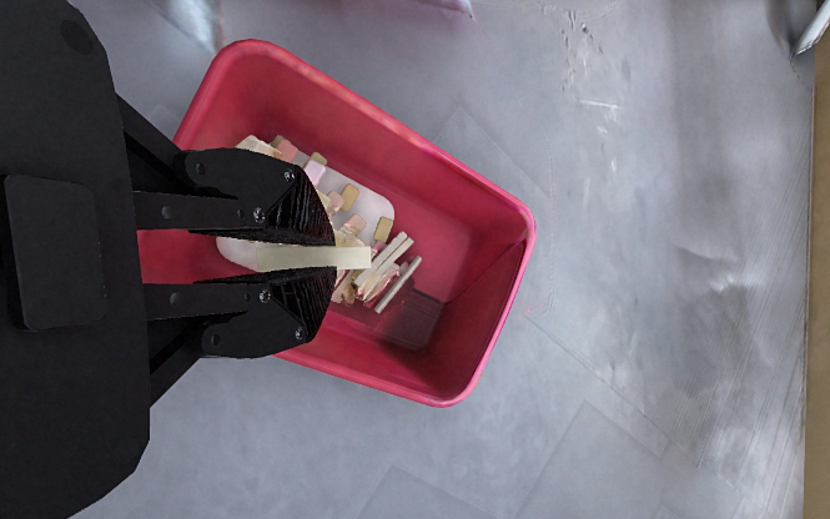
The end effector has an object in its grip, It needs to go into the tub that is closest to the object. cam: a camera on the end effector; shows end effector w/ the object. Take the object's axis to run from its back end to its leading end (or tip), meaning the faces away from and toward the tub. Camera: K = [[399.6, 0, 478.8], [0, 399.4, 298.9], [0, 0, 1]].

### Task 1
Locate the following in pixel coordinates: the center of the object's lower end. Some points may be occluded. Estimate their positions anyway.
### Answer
(316, 258)
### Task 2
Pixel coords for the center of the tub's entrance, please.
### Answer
(368, 248)
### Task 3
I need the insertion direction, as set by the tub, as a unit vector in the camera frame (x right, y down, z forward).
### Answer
[-0.41, -0.11, 0.91]
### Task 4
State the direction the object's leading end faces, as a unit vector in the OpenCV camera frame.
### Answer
[-0.42, -0.08, 0.91]
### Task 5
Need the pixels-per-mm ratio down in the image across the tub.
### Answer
1.9
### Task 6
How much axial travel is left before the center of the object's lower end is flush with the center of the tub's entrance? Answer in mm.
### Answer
Unclear from nearly end-on: about 0 to 10 mm. A look from the side would settle it.
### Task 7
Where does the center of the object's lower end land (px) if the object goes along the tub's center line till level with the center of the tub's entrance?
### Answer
(316, 258)
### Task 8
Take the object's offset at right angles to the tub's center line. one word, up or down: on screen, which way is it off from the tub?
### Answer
down
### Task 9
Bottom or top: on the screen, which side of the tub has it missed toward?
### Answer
bottom
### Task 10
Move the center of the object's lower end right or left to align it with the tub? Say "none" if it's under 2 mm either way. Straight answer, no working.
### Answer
Right
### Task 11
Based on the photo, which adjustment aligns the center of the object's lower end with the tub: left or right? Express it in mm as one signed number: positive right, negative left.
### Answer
25.3
